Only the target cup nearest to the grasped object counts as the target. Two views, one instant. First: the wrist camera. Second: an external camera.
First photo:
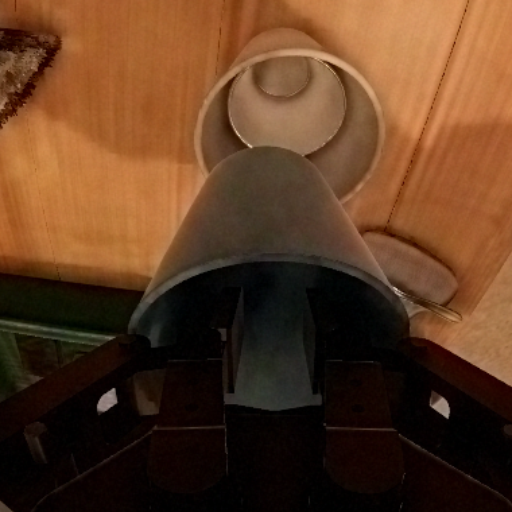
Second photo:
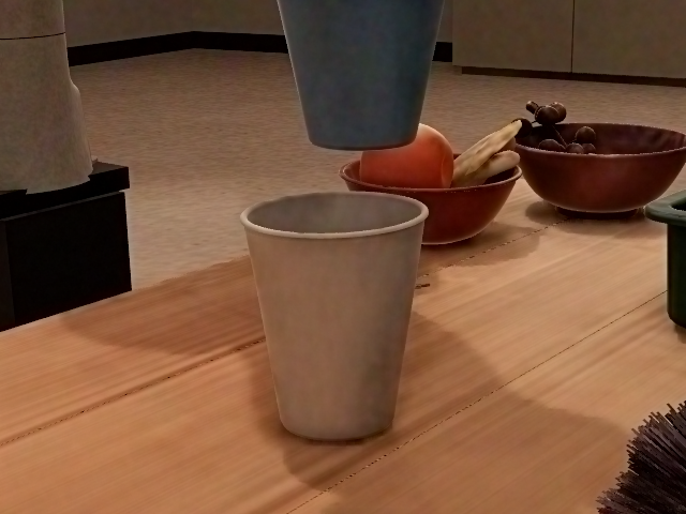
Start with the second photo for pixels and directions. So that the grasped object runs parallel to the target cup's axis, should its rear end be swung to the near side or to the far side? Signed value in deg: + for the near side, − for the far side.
+1

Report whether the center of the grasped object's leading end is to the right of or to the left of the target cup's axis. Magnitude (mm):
14.2 mm right

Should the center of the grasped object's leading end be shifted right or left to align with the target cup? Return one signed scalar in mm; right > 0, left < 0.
-14.2
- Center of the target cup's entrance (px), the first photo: x=290, y=144
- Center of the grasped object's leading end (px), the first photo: x=264, y=197
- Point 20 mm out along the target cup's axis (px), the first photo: x=293, y=165
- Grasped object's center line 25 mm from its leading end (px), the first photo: x=265, y=235
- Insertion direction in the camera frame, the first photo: [-0.06, -0.70, 0.71]
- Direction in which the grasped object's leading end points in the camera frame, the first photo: [-0.07, -0.70, 0.71]
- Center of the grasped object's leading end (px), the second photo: x=362, y=142
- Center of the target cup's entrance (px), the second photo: x=334, y=211
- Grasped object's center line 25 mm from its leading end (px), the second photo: x=361, y=91
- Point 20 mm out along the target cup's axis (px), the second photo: x=333, y=172
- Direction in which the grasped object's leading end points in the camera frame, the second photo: [0.02, 0.96, 0.27]
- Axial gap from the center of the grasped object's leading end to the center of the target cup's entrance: 34.4 mm
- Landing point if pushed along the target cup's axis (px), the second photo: x=363, y=211
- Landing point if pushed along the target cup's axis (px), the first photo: x=264, y=156
